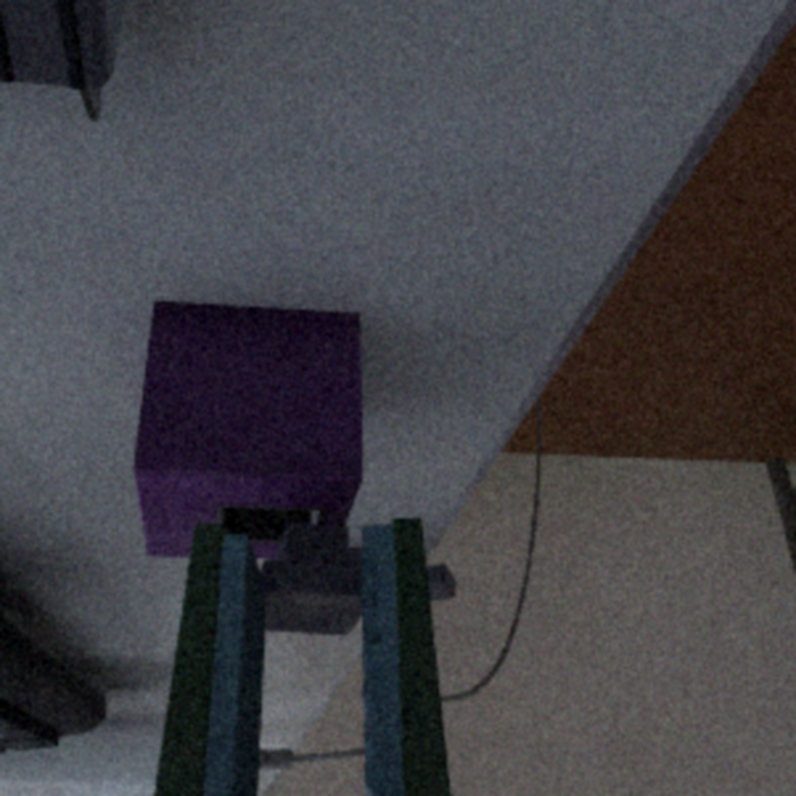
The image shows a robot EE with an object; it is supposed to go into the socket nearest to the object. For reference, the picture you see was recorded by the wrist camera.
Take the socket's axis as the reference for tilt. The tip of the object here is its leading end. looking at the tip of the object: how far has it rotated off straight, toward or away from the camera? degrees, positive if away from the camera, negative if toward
+6°
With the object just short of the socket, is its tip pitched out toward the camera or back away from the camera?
Back away from the camera
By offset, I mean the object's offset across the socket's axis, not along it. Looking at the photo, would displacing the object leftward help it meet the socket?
Yes
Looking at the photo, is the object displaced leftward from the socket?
No
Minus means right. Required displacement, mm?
6.3 mm
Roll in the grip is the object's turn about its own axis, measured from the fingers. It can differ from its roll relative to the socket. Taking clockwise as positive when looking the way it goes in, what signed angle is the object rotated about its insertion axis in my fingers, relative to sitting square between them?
15°
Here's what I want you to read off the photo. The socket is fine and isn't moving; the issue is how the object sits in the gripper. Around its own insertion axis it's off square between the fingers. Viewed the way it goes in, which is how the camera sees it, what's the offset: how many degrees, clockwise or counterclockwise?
15 degrees clockwise
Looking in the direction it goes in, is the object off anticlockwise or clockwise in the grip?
clockwise
